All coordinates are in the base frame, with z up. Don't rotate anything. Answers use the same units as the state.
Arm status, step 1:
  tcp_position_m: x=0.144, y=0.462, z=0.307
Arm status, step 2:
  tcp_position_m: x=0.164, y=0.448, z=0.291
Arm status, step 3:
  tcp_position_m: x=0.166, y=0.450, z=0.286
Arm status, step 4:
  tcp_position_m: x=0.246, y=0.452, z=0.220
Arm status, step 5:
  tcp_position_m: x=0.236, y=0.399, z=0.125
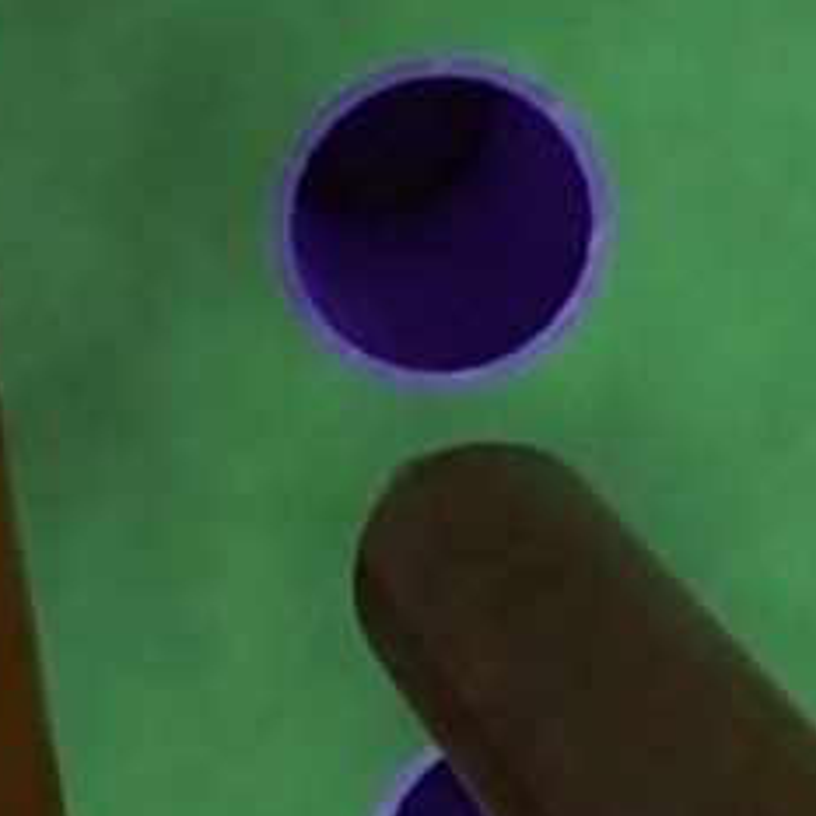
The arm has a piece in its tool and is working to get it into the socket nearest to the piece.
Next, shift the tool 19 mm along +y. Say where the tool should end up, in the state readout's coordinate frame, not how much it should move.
x=0.236, y=0.418, z=0.125
